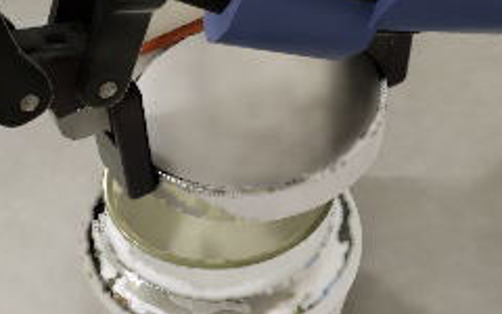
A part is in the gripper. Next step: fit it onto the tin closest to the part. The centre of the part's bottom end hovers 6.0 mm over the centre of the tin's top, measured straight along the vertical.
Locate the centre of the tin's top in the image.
(213, 174)
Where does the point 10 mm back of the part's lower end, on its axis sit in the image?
(245, 104)
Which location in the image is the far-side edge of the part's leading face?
(250, 50)
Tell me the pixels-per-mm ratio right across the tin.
3.9
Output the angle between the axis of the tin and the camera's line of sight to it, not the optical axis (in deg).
38.4°
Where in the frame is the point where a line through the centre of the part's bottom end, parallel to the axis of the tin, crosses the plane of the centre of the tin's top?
(246, 144)
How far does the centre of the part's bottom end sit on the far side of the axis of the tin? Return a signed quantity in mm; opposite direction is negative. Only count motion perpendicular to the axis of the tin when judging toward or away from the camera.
10.7
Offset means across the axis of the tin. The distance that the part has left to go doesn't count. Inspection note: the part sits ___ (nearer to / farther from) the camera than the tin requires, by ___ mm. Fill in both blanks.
Farther from, 10.7 mm
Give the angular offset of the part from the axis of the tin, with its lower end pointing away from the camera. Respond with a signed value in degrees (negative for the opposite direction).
-1.9
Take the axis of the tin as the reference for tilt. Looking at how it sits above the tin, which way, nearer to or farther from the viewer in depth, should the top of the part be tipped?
Toward the viewer
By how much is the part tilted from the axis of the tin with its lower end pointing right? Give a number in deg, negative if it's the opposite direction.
4.1
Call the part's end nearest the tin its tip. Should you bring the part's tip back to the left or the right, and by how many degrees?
The left, 4.1°
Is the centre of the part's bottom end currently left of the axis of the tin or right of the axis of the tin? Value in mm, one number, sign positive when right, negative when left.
7.9
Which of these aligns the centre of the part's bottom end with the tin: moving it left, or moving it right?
Left
